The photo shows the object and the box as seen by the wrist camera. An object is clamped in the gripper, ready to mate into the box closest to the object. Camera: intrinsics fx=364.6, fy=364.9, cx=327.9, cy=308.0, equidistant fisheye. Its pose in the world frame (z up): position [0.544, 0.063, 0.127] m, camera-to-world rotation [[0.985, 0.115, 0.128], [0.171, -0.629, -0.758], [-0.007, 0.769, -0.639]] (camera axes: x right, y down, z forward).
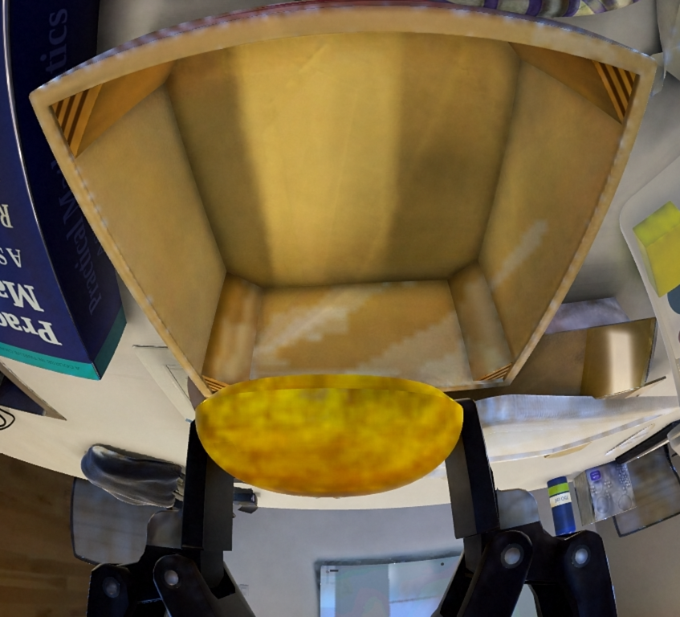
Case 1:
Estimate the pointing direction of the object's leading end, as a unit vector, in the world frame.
[-0.04, 0.19, -0.98]
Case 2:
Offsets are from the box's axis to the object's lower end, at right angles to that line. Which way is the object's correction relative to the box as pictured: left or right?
Right
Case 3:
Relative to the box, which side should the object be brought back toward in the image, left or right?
Right
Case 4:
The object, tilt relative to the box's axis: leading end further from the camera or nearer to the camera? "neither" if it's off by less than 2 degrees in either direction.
Nearer
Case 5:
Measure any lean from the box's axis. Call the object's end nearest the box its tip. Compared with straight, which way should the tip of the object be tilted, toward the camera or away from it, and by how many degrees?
Away from the camera, 11°
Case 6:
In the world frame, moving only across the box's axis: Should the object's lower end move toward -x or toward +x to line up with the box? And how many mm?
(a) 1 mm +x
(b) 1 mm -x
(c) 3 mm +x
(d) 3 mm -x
c
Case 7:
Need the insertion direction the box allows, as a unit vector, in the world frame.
[0.00, 0.00, -1.00]
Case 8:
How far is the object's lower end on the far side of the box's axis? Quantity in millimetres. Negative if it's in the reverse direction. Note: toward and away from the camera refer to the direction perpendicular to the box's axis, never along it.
23
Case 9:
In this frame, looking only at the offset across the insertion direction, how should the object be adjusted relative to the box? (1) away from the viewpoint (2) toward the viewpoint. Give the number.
2
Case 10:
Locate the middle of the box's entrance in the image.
(356, 285)
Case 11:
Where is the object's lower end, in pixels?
(328, 410)
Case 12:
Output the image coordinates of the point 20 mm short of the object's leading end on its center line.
(328, 482)
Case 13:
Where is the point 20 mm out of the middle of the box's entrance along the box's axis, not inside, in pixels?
(360, 350)
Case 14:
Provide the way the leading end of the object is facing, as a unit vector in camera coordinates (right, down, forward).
[0.00, -0.88, 0.48]
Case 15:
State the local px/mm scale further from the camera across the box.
2.6
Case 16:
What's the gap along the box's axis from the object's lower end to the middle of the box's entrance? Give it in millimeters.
24 mm
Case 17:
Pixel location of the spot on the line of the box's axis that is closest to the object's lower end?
(360, 367)
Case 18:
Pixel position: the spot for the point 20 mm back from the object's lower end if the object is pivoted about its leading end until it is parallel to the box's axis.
(328, 481)
